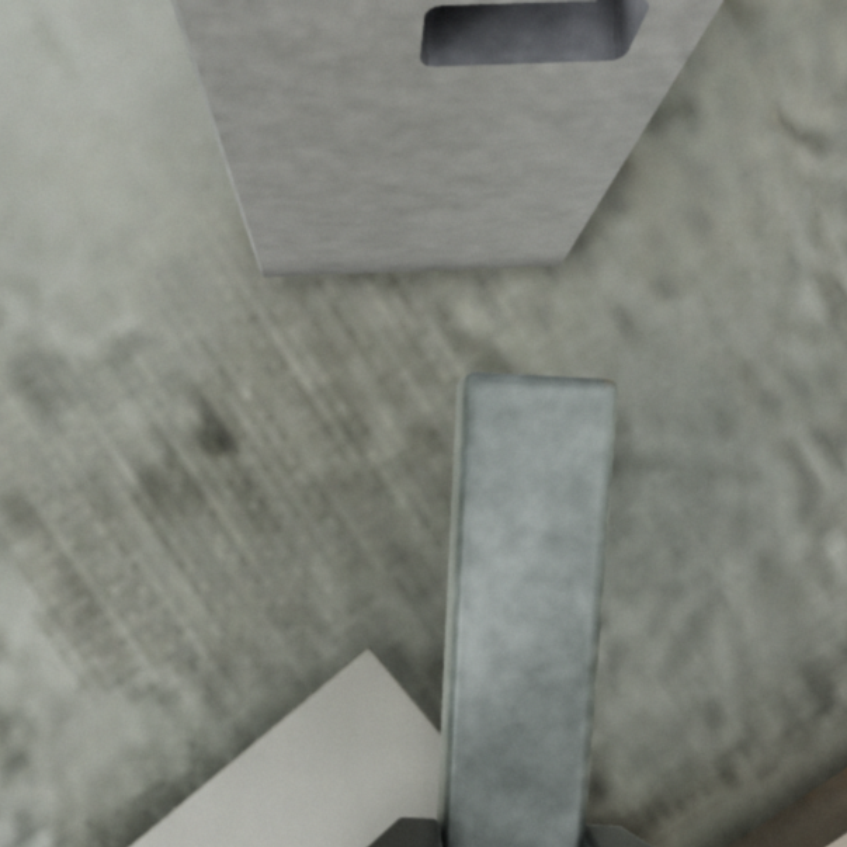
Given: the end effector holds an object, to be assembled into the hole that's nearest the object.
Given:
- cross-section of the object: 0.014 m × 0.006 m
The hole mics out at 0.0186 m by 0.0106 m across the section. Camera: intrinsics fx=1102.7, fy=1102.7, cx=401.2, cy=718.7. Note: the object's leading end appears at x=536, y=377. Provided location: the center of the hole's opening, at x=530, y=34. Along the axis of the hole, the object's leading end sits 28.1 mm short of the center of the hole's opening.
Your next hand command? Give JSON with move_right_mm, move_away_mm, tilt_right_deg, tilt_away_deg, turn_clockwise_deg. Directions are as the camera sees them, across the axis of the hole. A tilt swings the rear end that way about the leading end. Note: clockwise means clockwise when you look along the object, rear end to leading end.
{"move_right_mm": 0.3, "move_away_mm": -2.2, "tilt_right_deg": 5, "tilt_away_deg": -4, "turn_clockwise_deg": -4}

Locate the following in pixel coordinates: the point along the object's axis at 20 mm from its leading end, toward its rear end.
x=523, y=598

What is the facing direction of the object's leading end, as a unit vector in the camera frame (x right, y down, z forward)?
[0.04, -0.98, -0.19]

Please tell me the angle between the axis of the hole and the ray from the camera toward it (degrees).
66

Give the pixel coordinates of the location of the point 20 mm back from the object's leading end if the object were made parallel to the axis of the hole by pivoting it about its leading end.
x=543, y=599

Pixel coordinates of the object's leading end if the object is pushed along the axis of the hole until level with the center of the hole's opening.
x=526, y=47
